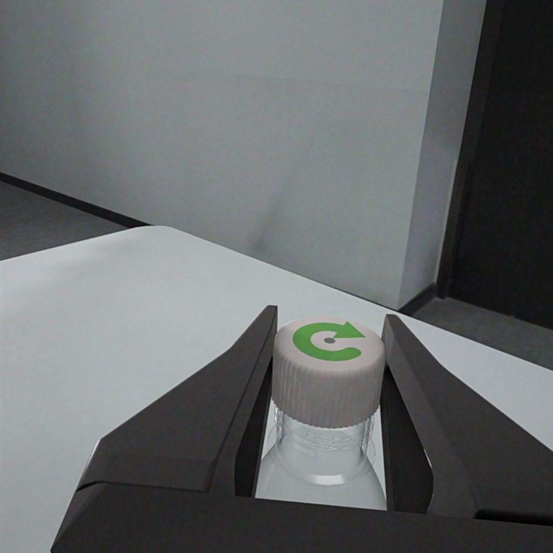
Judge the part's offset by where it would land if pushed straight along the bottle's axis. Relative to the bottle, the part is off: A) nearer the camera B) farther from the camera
A
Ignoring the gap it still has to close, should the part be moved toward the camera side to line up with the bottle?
No
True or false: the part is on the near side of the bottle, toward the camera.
True
